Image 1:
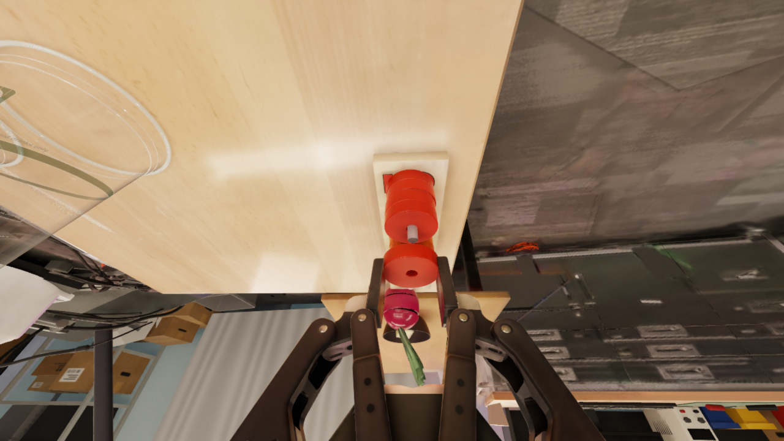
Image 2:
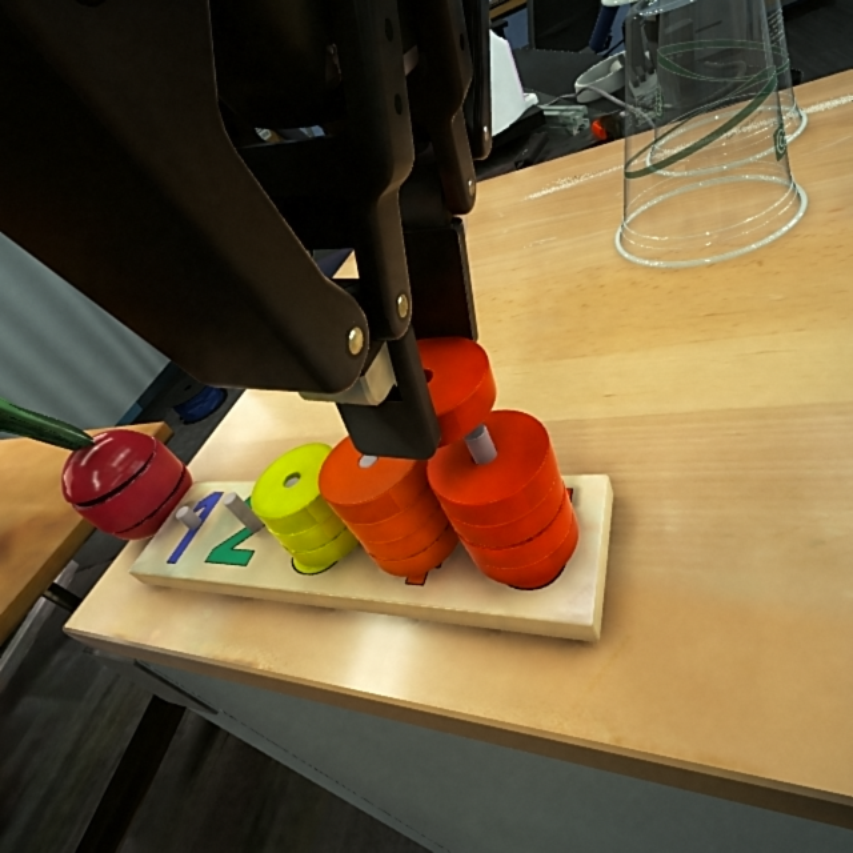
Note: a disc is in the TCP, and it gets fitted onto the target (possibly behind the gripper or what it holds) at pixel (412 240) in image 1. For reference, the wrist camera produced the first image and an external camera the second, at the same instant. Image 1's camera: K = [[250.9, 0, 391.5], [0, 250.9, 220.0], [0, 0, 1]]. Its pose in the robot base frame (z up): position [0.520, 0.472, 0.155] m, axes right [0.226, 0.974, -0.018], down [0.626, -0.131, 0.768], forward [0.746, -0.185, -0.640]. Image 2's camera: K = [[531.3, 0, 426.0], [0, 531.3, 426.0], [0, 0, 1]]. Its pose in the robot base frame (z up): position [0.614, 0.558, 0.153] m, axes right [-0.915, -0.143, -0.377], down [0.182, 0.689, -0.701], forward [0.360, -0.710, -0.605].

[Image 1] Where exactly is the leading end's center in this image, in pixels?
[410, 260]

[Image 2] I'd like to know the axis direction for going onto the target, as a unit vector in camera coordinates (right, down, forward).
[0.38, 0.70, 0.60]

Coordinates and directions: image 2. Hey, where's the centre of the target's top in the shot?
[473, 430]

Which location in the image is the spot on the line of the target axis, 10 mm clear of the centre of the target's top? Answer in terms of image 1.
[413, 253]

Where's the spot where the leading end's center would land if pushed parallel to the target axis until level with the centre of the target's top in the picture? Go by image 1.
[410, 248]

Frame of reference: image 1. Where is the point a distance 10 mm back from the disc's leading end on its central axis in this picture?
[410, 273]

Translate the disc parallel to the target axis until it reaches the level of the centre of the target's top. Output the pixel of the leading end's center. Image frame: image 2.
[443, 427]

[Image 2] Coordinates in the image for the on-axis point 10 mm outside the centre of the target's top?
[461, 404]

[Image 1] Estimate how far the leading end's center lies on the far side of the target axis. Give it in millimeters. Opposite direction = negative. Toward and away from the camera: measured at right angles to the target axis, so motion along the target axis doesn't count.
9.8

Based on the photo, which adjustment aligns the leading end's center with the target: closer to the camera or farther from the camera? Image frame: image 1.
Closer

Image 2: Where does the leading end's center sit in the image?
[431, 404]

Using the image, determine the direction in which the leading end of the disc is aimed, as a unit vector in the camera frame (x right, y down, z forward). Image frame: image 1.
[0.04, -0.72, 0.70]

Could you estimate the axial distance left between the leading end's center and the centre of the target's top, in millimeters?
9.2 mm

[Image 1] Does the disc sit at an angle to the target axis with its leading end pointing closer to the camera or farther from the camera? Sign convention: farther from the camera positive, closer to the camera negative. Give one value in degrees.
4

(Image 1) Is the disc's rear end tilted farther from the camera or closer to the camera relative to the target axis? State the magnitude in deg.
Closer, 4°

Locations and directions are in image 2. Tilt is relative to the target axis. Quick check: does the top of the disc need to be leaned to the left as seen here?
Yes.

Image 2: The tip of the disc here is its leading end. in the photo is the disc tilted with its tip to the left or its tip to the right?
left

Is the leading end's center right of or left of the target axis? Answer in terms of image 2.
Left

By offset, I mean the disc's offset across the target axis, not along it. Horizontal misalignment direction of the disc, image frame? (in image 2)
left
